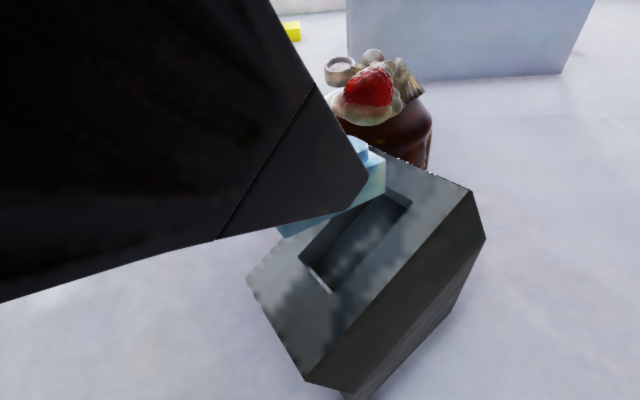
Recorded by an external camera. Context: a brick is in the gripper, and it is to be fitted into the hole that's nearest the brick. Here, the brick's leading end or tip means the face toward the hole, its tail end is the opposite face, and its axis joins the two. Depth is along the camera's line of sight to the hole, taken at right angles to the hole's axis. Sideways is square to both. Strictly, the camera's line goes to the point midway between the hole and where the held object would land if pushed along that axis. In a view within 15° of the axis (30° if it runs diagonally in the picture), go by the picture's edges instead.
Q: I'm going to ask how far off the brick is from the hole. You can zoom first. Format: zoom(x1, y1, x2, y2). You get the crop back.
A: zoom(210, 90, 450, 330)
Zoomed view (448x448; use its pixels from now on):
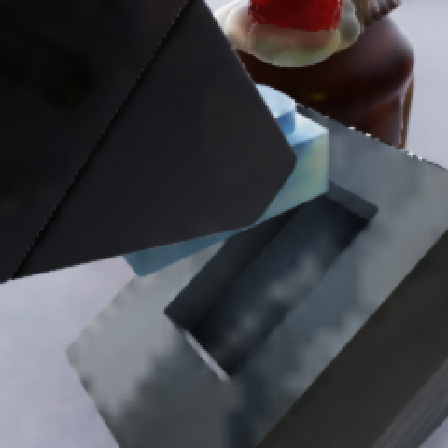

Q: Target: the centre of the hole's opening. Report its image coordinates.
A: (265, 263)

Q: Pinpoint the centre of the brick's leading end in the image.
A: (211, 205)

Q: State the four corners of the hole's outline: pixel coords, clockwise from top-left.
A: (298, 162), (381, 208), (225, 383), (162, 311)

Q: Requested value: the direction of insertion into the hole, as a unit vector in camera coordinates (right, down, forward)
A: [0.50, 0.54, 0.68]

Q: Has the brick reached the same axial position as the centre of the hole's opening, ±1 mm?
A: No

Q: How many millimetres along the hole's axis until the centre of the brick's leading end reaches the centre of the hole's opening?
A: 12 mm

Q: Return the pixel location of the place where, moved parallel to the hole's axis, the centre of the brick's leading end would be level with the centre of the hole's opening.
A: (247, 245)

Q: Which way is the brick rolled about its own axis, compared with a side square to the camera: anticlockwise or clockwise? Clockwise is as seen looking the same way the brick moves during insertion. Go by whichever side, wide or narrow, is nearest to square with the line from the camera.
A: Anticlockwise

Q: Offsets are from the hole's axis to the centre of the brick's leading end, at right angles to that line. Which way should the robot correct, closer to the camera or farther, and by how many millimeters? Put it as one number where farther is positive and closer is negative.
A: -5 mm

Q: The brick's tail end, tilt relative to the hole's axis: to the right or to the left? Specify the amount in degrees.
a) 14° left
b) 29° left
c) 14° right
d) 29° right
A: d

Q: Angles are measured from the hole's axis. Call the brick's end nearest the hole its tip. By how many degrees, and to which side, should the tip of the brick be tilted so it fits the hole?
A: 29° to the right

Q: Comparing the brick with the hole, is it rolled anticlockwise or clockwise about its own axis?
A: Clockwise

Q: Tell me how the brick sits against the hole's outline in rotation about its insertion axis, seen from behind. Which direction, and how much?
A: Clockwise, 2 degrees

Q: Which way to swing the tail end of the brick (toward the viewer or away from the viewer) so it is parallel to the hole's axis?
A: Toward

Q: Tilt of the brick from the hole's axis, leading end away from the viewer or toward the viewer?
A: Toward
